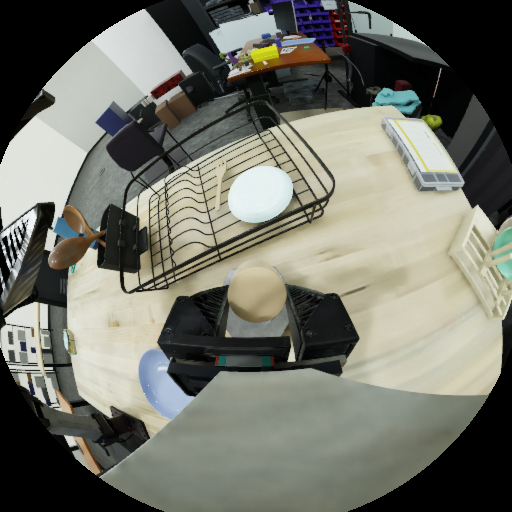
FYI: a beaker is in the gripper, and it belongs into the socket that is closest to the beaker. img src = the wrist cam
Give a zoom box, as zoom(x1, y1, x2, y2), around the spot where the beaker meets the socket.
zoom(170, 190, 350, 370)
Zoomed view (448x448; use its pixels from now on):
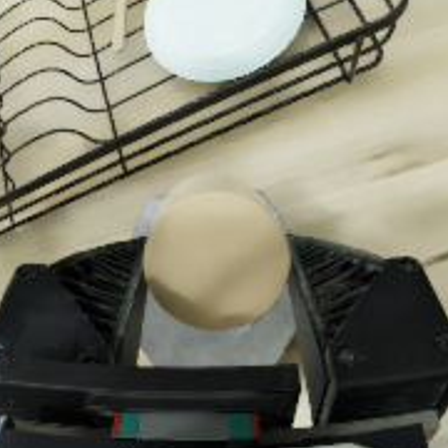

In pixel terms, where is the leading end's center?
(213, 229)

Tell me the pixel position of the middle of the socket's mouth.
(212, 290)

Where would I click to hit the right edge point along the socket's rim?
(268, 289)

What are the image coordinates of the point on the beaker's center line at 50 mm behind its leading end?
(216, 259)

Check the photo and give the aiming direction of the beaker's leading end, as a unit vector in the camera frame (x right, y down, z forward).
[-0.03, -0.11, 0.99]

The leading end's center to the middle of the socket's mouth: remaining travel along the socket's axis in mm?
Can't tell exactly from nearly end-on: roughly 1 to 28 mm. A side view would settle it.

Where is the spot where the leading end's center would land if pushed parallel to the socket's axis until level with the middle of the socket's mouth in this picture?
(212, 226)

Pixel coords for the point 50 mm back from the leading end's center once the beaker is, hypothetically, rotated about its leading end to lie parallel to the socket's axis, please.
(215, 241)

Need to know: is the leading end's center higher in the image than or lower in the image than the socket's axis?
higher

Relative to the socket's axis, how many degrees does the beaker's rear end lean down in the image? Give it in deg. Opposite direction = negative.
+8
